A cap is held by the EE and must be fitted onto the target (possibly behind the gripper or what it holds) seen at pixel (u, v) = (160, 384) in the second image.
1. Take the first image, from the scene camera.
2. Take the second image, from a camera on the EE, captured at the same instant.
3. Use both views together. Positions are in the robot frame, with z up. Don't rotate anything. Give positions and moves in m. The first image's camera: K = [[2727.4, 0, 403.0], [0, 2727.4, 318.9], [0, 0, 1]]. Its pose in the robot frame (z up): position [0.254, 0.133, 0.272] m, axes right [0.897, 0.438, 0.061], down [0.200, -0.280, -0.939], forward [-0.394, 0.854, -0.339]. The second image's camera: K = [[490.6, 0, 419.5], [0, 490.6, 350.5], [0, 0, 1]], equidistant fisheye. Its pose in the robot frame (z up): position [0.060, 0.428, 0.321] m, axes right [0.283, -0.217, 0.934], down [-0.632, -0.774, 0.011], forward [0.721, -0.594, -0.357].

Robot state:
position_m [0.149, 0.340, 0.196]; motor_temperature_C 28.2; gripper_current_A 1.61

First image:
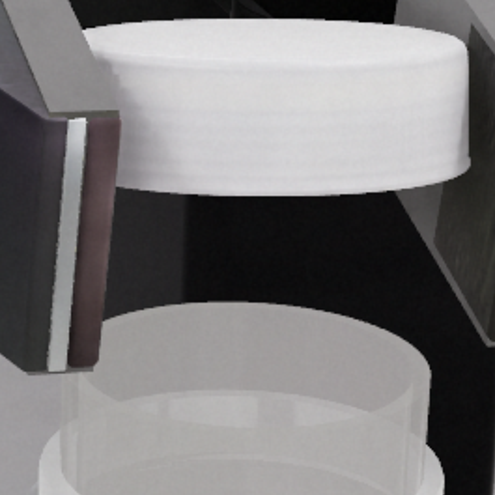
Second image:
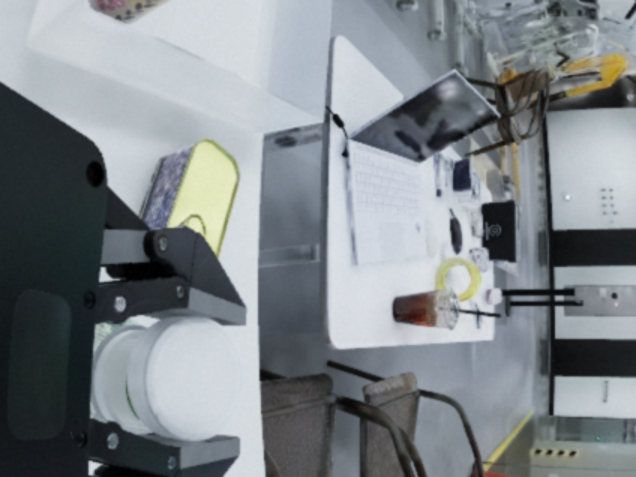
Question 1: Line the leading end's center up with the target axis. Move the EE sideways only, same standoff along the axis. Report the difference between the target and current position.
[0.003, -0.007, 0.000]
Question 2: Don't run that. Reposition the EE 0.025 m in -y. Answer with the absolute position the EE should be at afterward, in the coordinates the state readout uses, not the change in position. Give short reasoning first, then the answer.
Now at [0.149, 0.340, 0.196]
Move by [0.000, -0.025, 0.000]
x: 0.149 + 0.000 = 0.149
y: 0.340 - 0.025 = 0.315
z: 0.196 + 0.000 = 0.196
So: [0.149, 0.315, 0.196]
